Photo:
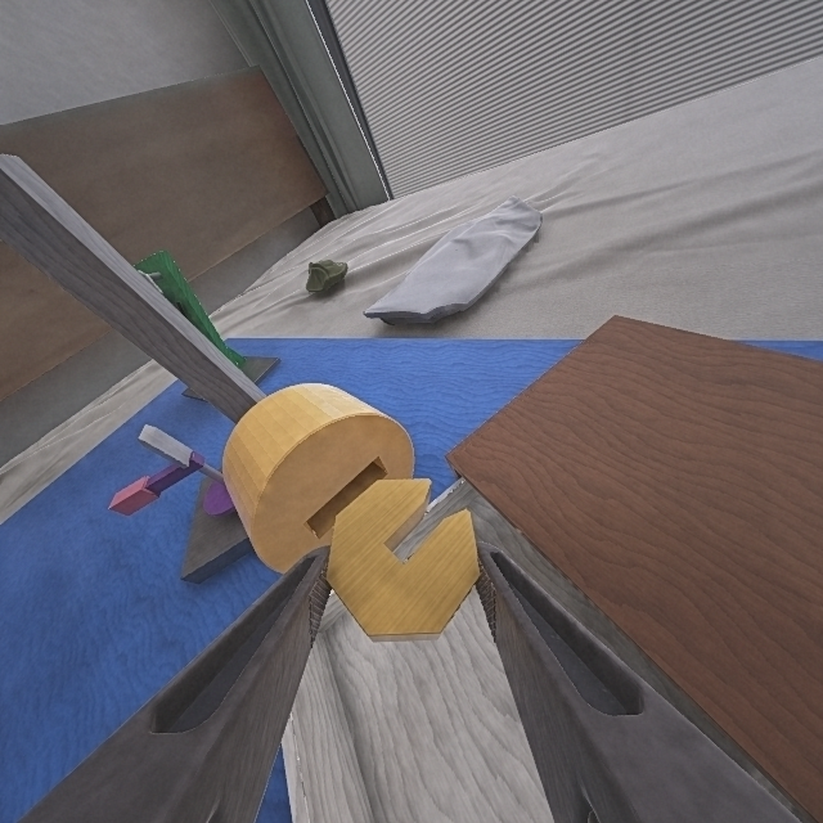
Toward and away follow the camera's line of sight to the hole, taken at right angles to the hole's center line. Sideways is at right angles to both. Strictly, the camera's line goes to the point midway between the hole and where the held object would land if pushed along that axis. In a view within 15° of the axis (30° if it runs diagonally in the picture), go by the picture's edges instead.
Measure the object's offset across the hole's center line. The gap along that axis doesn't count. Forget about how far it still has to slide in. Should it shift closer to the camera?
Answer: No
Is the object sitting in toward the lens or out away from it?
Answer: in
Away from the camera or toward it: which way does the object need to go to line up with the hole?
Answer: away
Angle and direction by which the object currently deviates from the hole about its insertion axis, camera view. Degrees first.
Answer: 8° clockwise
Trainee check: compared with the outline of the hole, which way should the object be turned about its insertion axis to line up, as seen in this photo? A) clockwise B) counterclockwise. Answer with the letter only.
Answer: B
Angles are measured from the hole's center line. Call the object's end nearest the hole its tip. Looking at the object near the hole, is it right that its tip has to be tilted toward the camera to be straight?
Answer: No
